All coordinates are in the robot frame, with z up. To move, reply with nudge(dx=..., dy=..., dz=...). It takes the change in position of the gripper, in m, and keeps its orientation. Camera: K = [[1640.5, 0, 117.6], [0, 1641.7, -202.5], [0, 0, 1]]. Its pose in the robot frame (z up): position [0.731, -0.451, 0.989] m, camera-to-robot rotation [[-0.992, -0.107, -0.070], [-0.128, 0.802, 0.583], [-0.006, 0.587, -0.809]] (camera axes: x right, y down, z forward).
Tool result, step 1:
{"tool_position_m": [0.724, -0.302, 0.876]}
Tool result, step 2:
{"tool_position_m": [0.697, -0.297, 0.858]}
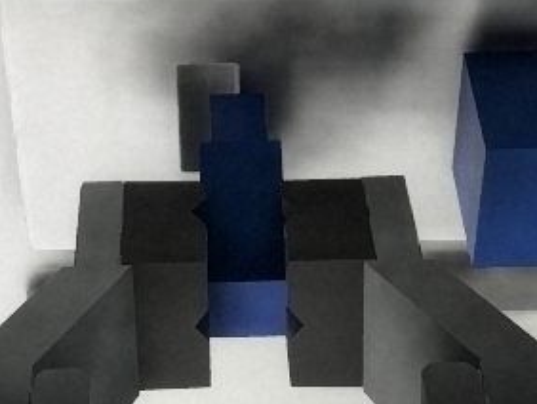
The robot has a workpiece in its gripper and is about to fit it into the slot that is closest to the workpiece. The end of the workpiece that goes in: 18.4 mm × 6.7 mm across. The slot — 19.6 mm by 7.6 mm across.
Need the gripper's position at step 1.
[0.724, -0.302, 0.876]
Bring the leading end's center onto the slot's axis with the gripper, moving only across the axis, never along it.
nudge(dx=0.004, dy=-0.003, dz=0.000)
